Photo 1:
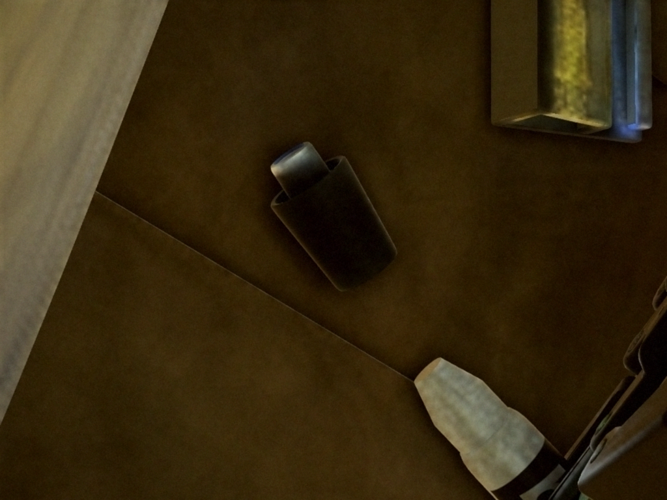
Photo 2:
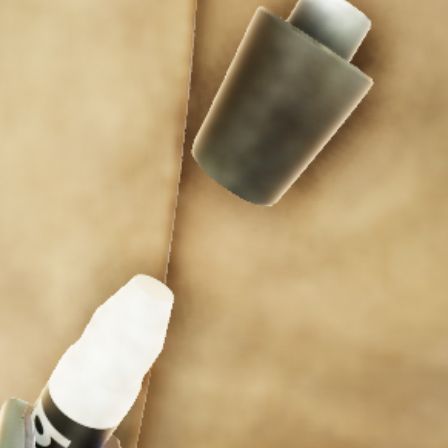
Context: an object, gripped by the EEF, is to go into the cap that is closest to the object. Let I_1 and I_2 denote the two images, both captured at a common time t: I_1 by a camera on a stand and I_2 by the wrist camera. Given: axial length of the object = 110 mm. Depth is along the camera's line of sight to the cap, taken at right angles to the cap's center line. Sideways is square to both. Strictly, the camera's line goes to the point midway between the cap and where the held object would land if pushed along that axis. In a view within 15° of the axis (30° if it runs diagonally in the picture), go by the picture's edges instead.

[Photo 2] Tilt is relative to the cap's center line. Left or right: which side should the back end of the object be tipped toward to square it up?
Left
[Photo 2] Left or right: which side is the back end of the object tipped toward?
Right
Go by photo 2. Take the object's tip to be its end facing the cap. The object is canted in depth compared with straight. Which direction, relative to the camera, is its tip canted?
Away from the camera
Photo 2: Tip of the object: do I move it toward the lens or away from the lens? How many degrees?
Toward the lens, 10°
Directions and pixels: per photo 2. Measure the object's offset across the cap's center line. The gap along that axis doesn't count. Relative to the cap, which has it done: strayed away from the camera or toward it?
away
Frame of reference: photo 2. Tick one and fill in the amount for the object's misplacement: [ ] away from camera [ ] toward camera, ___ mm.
Away from camera, 1.9 mm
